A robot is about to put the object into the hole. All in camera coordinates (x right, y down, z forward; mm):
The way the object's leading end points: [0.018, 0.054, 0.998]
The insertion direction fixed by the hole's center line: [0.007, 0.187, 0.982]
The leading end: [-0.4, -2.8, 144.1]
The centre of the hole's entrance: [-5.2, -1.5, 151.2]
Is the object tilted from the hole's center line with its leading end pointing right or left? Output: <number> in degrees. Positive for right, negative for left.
1
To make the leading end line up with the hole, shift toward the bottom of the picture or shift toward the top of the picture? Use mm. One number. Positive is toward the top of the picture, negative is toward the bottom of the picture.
0
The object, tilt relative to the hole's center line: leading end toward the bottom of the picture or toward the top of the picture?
Up
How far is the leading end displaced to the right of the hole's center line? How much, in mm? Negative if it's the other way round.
5
